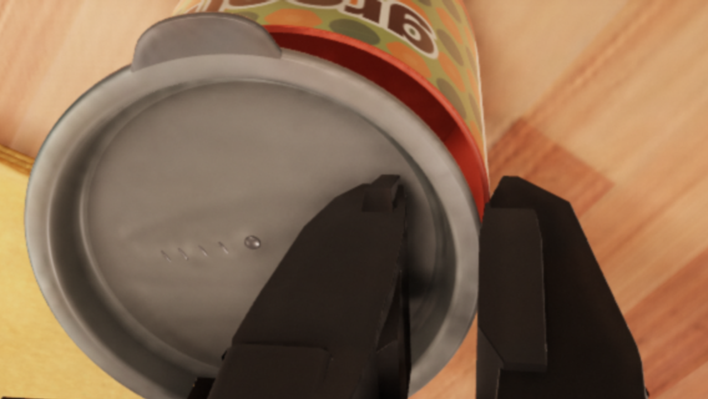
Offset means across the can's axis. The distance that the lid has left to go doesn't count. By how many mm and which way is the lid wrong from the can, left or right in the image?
3 mm left

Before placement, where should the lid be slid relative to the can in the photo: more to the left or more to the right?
It should be slid more to the right.

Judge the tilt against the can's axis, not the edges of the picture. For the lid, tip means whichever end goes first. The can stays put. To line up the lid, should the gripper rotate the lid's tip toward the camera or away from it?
Rotate the tip 4.8° toward the camera.
